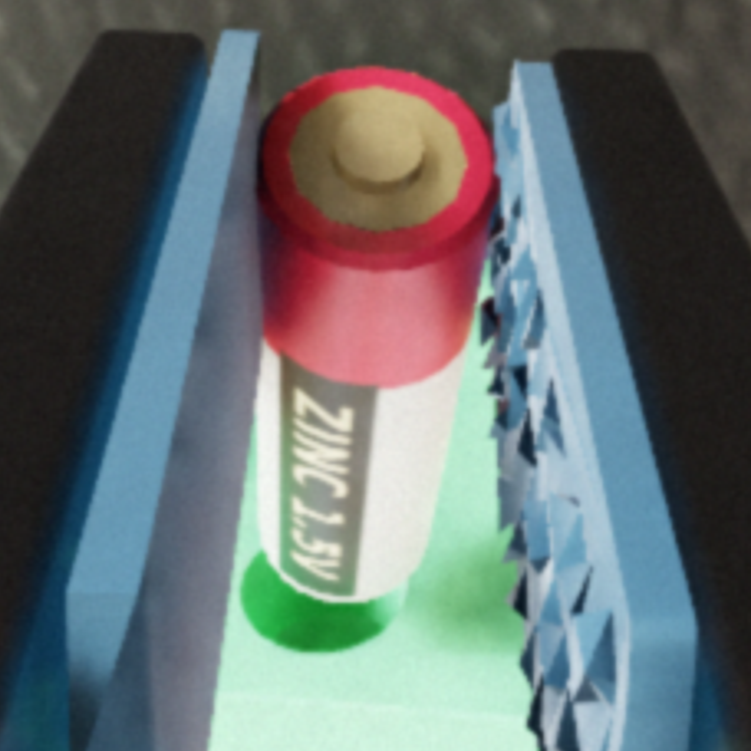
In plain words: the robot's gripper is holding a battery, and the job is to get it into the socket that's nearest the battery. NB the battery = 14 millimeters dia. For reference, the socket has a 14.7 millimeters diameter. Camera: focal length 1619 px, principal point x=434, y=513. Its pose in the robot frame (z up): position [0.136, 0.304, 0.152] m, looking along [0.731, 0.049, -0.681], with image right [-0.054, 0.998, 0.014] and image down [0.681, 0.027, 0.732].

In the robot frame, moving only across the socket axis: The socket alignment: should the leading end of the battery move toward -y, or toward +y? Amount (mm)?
-y, 2.5 mm
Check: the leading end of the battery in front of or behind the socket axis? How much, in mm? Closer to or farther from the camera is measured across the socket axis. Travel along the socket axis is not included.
in front, 2.7 mm
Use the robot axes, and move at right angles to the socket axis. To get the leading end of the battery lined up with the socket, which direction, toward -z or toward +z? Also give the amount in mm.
-z, 2.4 mm
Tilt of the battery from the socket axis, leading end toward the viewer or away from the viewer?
away
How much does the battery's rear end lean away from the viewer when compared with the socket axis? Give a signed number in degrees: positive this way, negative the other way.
-18
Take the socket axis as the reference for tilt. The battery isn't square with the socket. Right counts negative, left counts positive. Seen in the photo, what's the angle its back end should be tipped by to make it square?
4°
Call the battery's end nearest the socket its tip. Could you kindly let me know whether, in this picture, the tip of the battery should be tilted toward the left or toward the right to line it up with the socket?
The tip should be tilted toward the right.
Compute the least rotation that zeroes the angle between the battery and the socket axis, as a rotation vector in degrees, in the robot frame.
[1, -18, 6]
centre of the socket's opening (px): x=323, y=587
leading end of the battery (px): x=344, y=529
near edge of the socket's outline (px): x=329, y=653
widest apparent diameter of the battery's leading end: 170 px
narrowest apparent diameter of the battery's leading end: 153 px
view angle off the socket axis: 41°
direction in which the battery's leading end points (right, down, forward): [-0.09, 0.43, 0.90]
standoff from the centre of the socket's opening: 10.2 mm
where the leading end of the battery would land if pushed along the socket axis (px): x=351, y=607
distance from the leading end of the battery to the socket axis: 3.5 mm
